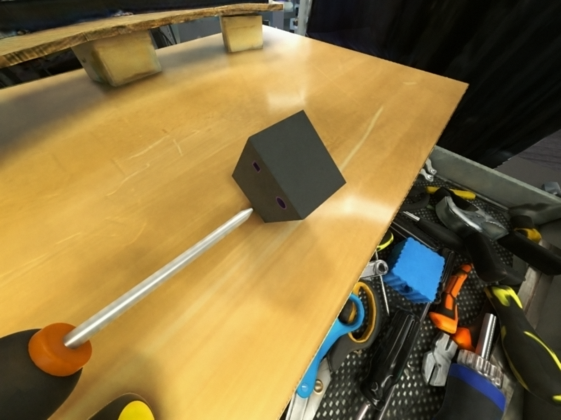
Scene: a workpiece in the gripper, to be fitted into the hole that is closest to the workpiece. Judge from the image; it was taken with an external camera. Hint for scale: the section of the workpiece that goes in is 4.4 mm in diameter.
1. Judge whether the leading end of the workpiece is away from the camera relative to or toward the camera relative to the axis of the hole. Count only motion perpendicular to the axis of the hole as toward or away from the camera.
Toward
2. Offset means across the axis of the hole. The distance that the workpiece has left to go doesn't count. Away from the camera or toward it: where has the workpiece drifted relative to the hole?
Toward it
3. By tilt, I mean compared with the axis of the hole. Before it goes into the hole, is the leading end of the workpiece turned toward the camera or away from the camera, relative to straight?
away
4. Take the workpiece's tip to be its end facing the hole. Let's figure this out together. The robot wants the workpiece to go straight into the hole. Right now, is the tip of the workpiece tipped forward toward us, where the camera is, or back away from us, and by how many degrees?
Back away from us, 9 degrees.
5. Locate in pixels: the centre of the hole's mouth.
(281,203)
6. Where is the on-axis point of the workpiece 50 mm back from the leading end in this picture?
(122,305)
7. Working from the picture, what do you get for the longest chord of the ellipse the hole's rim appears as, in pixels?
13 px
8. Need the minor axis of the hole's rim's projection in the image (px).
5 px
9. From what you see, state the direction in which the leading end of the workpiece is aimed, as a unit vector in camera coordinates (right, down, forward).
[0.66, -0.56, 0.50]
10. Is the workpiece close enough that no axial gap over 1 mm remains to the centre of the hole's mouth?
No
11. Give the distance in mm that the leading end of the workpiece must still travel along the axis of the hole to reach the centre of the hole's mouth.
14.1 mm
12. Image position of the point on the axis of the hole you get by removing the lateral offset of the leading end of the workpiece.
(258,220)
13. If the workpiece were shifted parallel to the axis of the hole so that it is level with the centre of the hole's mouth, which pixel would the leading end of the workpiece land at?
(275,192)
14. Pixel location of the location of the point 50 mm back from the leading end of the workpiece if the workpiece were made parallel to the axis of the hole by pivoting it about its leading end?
(130,295)
